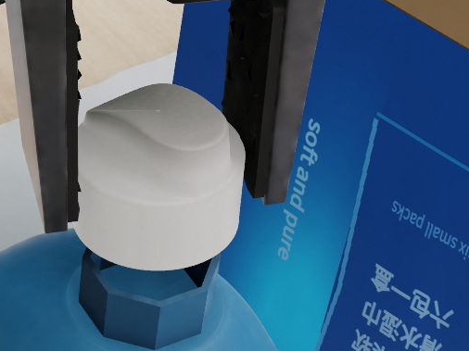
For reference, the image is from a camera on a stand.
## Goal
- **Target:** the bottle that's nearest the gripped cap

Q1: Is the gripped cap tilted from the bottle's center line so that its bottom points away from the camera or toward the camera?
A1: Toward
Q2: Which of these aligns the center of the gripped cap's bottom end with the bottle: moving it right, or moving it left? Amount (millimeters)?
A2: Right, 0.3 mm
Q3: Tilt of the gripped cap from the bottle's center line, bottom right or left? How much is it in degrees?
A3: Right, 5 deg
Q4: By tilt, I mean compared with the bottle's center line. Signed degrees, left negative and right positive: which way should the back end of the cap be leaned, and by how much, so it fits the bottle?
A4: +5°
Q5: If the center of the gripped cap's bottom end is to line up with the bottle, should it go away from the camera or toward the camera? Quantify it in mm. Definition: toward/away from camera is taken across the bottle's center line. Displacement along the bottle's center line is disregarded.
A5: Toward, 2.8 mm
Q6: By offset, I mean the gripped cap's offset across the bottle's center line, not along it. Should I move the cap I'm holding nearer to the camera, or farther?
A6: I should move it nearer.
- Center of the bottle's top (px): (152, 255)
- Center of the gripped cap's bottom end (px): (155, 215)
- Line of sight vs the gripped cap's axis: 51 deg
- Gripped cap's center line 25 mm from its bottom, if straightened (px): (168, 114)
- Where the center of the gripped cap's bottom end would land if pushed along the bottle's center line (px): (152, 245)
